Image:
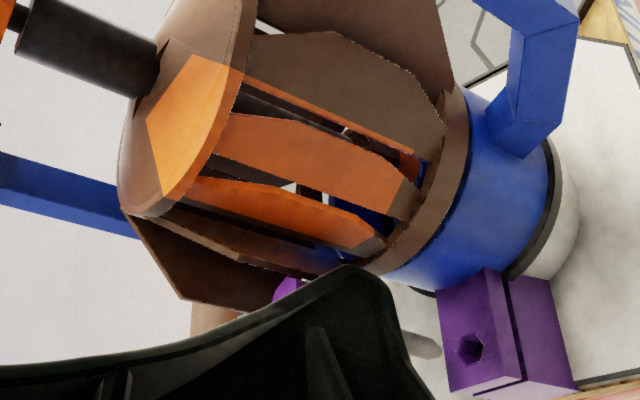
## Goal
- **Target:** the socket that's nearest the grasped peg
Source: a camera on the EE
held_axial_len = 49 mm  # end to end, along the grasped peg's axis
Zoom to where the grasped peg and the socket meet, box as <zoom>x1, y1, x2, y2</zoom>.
<zoom>380, 280, 500, 400</zoom>
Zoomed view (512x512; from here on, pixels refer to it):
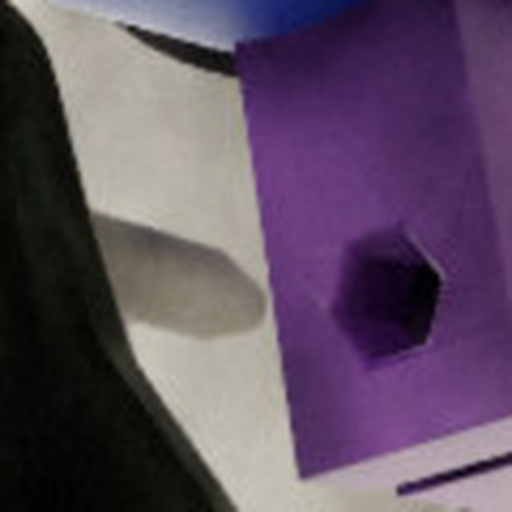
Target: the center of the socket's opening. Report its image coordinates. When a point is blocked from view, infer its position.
(384, 294)
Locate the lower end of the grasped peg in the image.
(254, 309)
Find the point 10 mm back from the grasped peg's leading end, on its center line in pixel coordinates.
(129, 271)
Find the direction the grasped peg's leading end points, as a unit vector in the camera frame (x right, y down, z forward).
[0.85, 0.33, 0.40]
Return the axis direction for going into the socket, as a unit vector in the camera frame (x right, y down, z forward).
[0.80, 0.28, 0.53]
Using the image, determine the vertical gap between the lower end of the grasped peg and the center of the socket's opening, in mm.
11.1 mm
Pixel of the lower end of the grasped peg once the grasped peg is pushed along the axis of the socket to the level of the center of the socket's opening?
(370, 334)
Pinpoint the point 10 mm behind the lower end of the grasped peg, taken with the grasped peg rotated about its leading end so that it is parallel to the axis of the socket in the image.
(141, 285)
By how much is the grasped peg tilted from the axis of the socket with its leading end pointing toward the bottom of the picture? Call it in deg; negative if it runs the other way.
4
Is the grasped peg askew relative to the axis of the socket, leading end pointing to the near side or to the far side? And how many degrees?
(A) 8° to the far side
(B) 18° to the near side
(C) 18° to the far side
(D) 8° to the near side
D
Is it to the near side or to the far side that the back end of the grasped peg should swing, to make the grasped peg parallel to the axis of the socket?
near side
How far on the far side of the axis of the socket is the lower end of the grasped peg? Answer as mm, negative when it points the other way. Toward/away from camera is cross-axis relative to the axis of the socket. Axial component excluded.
0.6
